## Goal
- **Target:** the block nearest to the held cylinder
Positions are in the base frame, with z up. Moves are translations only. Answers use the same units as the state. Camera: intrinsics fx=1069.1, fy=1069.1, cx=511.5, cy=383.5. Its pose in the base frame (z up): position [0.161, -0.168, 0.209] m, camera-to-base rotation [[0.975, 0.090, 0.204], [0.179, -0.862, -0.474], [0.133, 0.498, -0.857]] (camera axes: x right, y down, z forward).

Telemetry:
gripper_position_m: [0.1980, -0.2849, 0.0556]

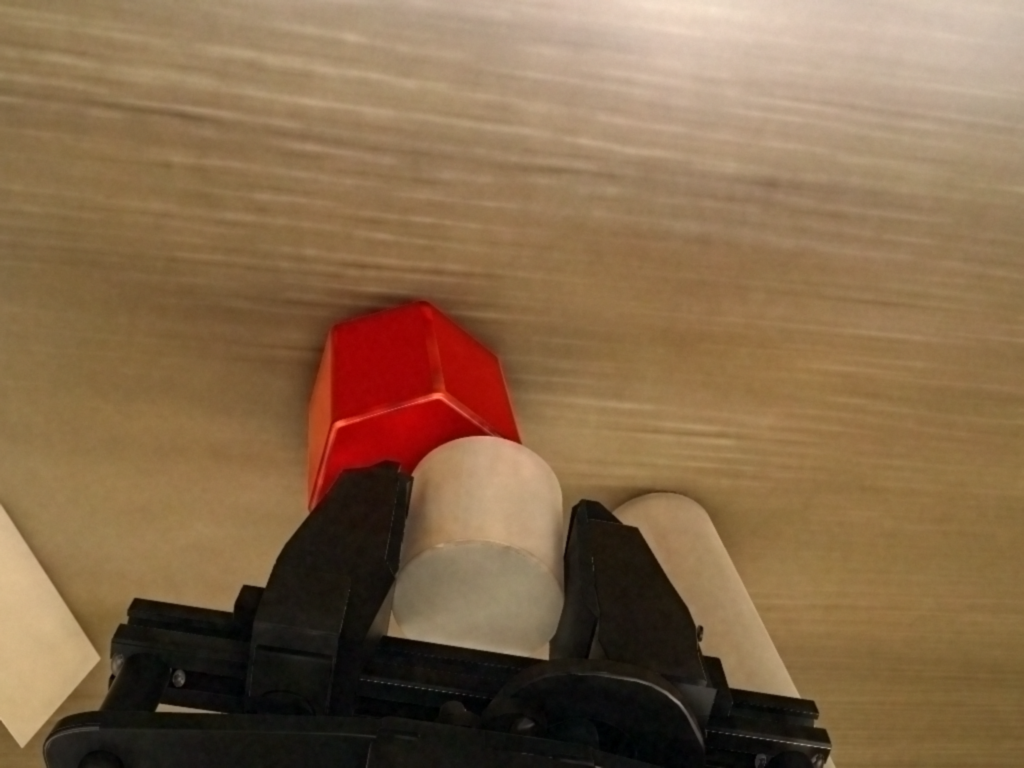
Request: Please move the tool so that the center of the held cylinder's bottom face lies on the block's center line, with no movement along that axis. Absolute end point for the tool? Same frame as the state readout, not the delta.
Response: [0.1856, -0.2868, 0.0556]
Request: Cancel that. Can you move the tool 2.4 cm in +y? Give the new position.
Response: [0.1980, -0.2609, 0.0556]
